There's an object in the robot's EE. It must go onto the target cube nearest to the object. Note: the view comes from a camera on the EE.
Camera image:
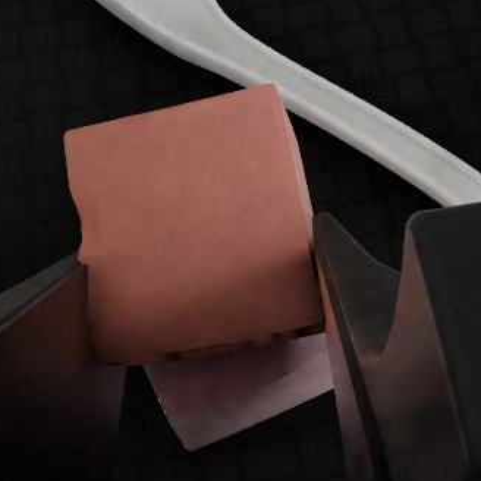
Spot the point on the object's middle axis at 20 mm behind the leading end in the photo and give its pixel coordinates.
(200, 235)
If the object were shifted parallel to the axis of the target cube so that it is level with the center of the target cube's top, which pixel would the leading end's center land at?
(227, 263)
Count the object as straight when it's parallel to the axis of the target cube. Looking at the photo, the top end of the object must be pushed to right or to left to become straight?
right
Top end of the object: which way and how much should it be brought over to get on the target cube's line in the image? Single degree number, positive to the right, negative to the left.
9°
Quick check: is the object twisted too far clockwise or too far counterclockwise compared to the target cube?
clockwise
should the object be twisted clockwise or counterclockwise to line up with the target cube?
counterclockwise
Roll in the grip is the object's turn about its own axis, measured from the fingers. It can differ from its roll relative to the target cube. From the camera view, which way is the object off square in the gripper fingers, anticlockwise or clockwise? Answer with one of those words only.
anticlockwise
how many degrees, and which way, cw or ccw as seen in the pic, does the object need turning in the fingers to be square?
6° cw
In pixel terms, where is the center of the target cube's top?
(219, 308)
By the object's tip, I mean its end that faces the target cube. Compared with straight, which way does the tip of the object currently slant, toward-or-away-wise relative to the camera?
Away from the camera
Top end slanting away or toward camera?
toward
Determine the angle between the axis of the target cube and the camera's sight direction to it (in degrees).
18
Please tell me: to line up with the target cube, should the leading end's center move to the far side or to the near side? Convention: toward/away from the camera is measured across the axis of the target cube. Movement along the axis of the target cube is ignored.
Near side
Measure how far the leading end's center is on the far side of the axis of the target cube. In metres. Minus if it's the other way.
0.008
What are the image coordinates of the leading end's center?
(224, 250)
